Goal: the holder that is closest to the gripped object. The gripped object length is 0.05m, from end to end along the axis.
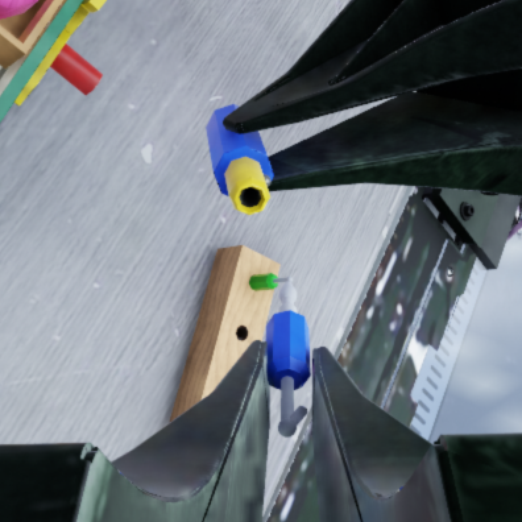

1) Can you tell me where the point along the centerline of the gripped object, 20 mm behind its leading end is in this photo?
[287, 334]
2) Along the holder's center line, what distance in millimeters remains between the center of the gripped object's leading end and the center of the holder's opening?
33.2 mm
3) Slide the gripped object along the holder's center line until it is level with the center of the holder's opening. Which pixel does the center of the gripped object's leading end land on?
[272, 221]
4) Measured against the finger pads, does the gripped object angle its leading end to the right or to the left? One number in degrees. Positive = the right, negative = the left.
0
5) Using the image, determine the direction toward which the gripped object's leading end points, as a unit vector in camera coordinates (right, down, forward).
[-0.04, -0.56, 0.83]
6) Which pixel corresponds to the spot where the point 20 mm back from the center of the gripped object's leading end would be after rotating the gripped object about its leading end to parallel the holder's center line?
[299, 332]
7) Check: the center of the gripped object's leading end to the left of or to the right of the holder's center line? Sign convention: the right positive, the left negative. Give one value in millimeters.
4.5
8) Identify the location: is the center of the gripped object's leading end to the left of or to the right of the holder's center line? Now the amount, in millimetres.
4.5 mm right
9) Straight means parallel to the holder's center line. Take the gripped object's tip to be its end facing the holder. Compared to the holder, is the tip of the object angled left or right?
Right.
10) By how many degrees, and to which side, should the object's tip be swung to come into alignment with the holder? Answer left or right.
8 degrees, left
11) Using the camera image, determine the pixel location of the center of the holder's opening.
[250, 199]
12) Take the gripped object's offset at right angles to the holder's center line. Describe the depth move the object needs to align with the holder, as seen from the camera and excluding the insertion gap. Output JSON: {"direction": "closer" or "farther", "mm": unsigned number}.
{"direction": "closer", "mm": 8.3}
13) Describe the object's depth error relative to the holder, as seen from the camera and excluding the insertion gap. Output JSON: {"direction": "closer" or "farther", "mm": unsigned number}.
{"direction": "farther", "mm": 8.3}
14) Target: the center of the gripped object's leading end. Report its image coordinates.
[287, 283]
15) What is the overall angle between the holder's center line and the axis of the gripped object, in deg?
8
